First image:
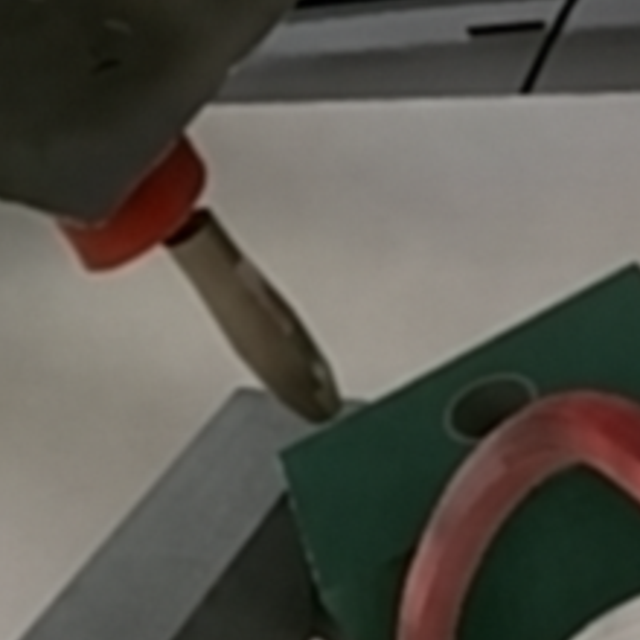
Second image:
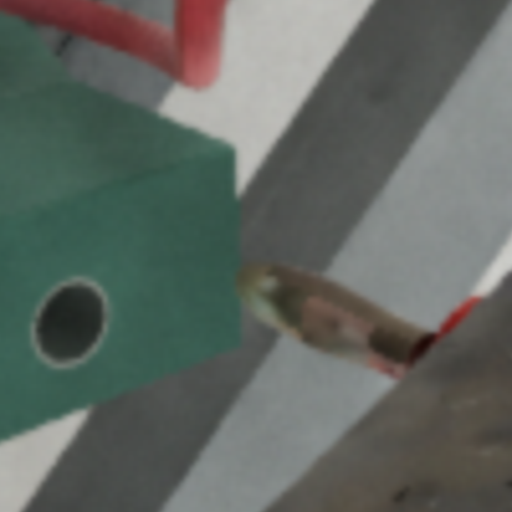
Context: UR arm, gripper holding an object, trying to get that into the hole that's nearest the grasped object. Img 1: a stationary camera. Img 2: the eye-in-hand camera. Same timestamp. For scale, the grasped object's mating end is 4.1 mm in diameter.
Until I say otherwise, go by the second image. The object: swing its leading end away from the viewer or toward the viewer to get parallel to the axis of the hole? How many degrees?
Toward, 0.7 degrees
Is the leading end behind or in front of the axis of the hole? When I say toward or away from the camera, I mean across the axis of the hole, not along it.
Behind
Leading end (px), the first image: (323, 411)
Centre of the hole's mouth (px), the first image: (489, 408)
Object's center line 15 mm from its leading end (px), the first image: (186, 218)
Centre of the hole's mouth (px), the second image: (71, 323)
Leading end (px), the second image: (249, 280)
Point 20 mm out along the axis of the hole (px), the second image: (300, 441)
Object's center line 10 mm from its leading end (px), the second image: (365, 335)
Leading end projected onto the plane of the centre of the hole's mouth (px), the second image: (170, 243)
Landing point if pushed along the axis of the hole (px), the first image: (387, 497)
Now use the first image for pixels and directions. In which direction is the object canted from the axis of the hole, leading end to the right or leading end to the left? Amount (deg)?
Left, 0.8 degrees
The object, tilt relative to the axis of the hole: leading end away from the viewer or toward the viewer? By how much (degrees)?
Away, 0.2 degrees
